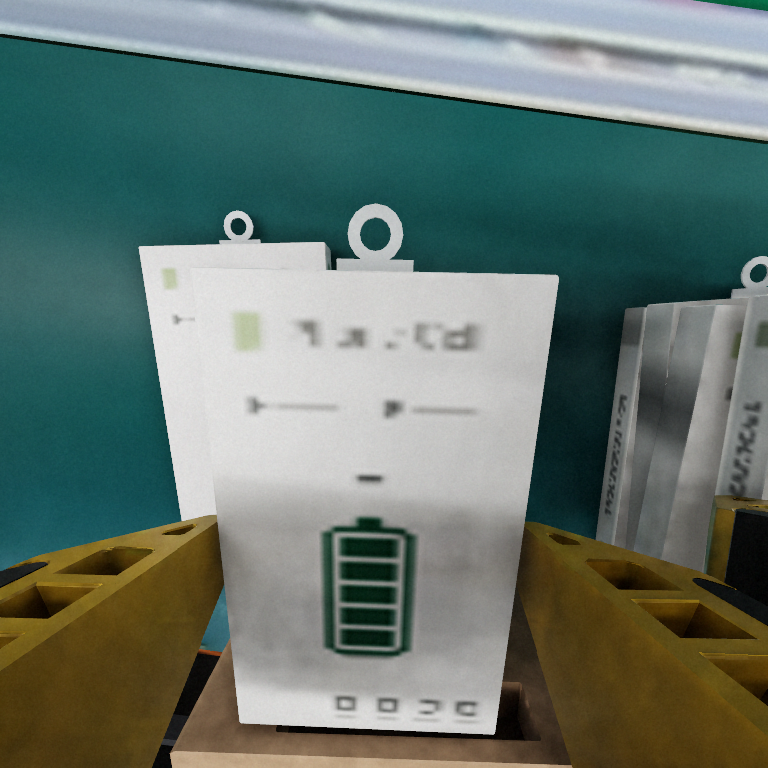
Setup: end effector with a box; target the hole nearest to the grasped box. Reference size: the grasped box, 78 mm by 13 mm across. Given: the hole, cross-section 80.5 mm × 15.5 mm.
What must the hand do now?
Shift the box 12.3 mm to the right. Then slide it straight in.
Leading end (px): (367, 703)
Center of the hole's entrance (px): (405, 705)
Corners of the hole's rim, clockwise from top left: (291, 675), (520, 682), (542, 741), (274, 732)
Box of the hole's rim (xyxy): [274, 675, 542, 741]
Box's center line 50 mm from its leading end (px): (369, 574)
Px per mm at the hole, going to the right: 3.1
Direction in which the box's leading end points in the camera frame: [-0.02, 0.97, 0.22]
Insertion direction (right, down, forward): [0.00, 0.98, 0.19]
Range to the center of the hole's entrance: 14.6 cm
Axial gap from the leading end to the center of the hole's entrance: 1.5 mm
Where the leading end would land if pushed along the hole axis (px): (367, 707)
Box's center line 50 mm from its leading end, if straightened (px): (365, 569)
